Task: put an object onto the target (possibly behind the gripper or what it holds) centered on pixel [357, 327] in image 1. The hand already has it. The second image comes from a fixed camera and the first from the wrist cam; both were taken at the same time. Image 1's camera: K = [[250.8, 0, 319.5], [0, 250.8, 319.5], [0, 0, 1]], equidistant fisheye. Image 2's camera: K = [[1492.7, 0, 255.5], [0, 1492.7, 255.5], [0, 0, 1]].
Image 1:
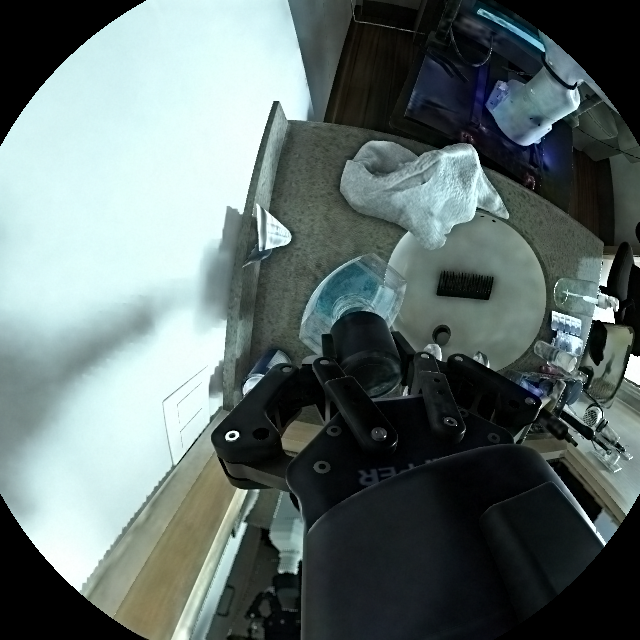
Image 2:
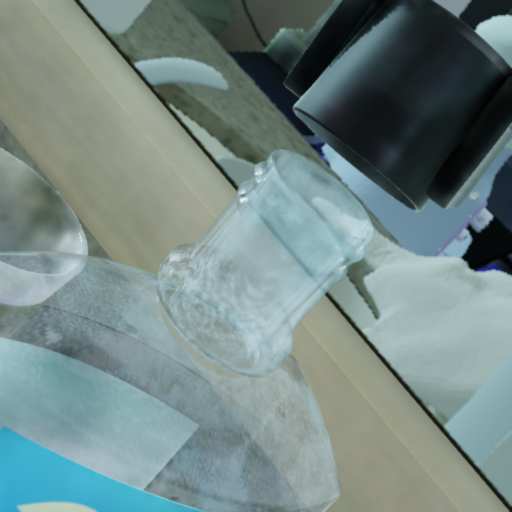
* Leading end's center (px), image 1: (359, 335)
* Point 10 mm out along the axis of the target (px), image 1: (358, 331)
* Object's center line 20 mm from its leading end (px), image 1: (364, 354)
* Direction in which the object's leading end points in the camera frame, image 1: [-0.03, -0.54, 0.84]
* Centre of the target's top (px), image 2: (324, 194)
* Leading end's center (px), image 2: (354, 161)
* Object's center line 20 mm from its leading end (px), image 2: (404, 101)
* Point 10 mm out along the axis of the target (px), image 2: (349, 166)
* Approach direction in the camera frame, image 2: [-0.61, 0.70, 0.37]
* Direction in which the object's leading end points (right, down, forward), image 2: [-0.64, 0.77, 0.02]
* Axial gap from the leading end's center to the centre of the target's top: 11.2 mm
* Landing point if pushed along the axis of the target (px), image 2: (328, 192)
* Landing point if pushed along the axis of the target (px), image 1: (358, 331)

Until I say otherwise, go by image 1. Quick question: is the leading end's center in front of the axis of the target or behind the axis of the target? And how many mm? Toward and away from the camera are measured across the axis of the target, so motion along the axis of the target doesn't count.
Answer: Behind, 3.1 mm

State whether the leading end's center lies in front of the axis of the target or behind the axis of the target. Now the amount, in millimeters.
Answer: Behind, 3.1 mm

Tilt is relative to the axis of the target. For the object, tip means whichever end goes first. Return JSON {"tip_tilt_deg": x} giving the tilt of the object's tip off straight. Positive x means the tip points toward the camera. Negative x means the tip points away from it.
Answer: {"tip_tilt_deg": 21}

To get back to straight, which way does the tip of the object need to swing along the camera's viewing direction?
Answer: Away from the camera
